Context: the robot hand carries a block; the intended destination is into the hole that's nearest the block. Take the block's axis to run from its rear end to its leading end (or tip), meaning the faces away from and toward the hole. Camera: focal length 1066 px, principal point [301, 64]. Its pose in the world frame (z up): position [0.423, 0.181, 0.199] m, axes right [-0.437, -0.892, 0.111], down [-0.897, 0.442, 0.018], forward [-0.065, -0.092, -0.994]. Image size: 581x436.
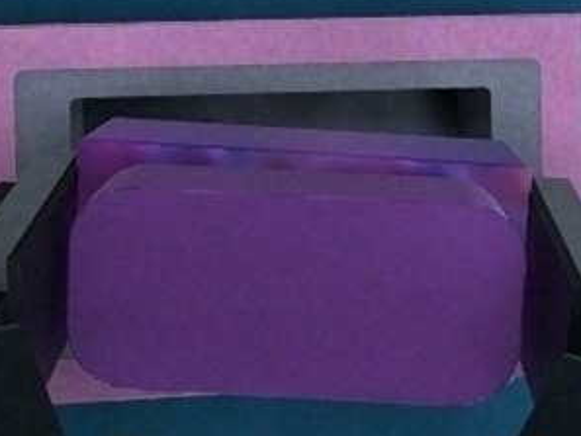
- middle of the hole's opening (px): [287, 206]
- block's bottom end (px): [302, 225]
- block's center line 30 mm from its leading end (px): [300, 283]
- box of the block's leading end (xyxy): [101, 116, 507, 333]
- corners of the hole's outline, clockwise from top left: [69, 98], [491, 86], [495, 308], [75, 330]
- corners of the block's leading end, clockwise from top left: [109, 116], [507, 139], [492, 333], [101, 309]
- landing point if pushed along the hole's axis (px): [299, 220]

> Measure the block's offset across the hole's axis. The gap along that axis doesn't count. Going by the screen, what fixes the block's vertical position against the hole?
Bring it higher

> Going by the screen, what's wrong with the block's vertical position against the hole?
It's low

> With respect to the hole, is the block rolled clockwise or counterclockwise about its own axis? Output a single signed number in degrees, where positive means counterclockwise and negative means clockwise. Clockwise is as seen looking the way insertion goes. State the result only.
-4

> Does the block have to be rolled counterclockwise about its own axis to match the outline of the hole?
yes

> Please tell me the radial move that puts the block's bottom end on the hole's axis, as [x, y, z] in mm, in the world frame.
[3.0, 0.7, 0.0]

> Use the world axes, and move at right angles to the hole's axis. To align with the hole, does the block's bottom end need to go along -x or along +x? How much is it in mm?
+x, 3 mm

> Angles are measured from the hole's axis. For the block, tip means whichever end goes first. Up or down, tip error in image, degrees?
Up 4°

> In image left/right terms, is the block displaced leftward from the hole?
No

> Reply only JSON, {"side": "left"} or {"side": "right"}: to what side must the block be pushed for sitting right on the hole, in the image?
{"side": "left"}

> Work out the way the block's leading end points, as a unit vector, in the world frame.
[0.02, -0.14, -0.99]
